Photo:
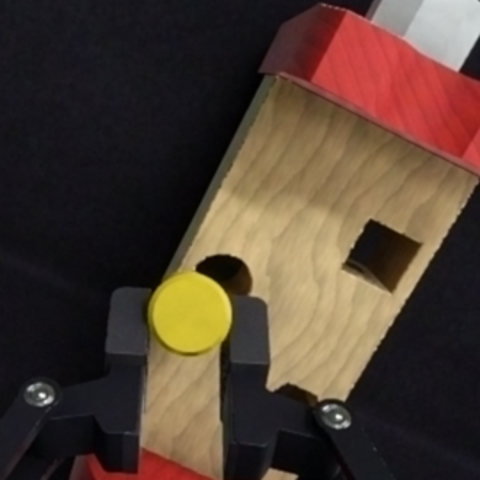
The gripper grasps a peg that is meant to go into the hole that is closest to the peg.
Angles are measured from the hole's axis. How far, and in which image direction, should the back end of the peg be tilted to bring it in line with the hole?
2.1° to the left

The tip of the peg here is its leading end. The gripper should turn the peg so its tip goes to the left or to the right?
So the tip goes to the right.

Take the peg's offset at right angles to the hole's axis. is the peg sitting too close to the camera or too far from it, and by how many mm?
too far from the camera, 1.8 mm

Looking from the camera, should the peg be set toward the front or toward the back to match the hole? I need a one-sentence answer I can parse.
It should be set toward the front.

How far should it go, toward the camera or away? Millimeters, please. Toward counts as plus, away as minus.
+1.8 mm

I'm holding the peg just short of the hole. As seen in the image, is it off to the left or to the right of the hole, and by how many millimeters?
To the left, 9.6 mm

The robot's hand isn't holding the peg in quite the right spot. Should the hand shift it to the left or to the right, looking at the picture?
It should shift it to the right.

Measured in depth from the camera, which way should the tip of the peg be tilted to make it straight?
Toward the camera
